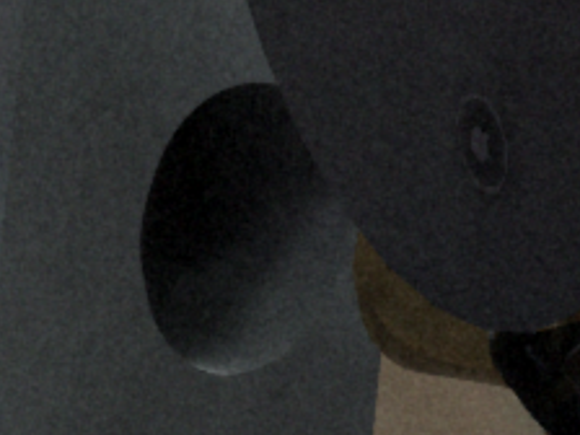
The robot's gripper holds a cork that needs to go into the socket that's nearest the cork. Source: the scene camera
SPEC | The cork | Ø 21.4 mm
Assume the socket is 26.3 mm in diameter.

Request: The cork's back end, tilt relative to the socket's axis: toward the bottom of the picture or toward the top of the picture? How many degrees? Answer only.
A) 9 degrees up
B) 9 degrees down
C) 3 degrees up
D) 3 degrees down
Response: D
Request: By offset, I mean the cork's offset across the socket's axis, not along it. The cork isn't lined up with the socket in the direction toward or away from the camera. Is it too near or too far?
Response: Too far
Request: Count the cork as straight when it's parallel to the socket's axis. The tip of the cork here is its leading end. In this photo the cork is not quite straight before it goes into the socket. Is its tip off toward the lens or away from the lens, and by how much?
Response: Away from the lens, 6°
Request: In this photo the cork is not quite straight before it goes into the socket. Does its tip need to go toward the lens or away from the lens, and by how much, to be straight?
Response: Toward the lens, 6°
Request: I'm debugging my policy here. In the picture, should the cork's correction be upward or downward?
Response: Downward
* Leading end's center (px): [445, 252]
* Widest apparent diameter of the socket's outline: 295 px
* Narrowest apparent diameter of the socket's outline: 203 px
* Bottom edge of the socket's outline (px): [215, 374]
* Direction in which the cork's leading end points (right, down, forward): [-0.59, -0.19, 0.78]
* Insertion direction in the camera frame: [-0.68, -0.16, 0.71]
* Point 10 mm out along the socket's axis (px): [327, 244]
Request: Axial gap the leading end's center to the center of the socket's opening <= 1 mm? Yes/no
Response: No
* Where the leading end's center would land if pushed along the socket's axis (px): [285, 218]
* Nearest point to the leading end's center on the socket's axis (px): [406, 260]
